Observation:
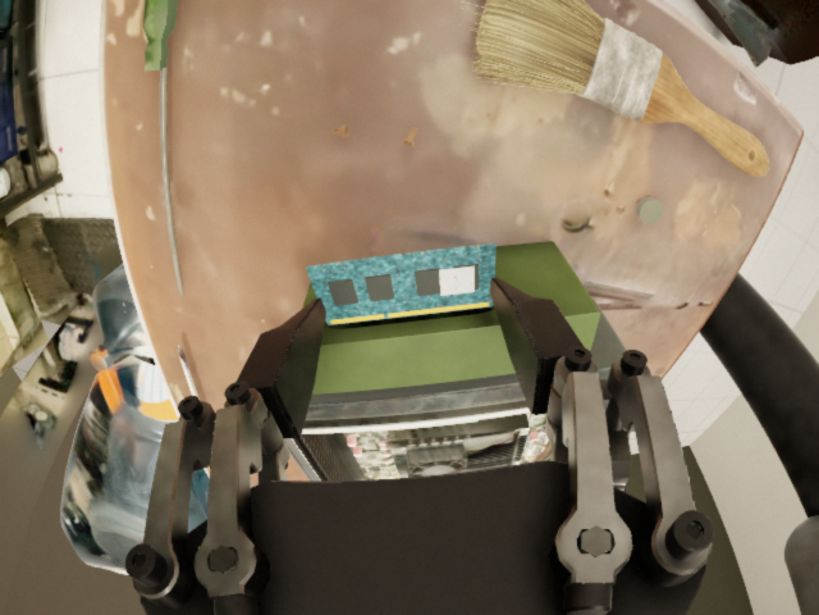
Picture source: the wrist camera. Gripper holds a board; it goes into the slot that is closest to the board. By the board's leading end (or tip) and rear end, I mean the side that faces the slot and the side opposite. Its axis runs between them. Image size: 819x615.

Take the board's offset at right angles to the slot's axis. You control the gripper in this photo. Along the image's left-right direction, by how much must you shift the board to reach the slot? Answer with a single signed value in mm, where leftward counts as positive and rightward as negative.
-1 mm
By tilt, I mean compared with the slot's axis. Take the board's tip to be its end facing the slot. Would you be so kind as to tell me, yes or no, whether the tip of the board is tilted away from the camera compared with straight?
Yes
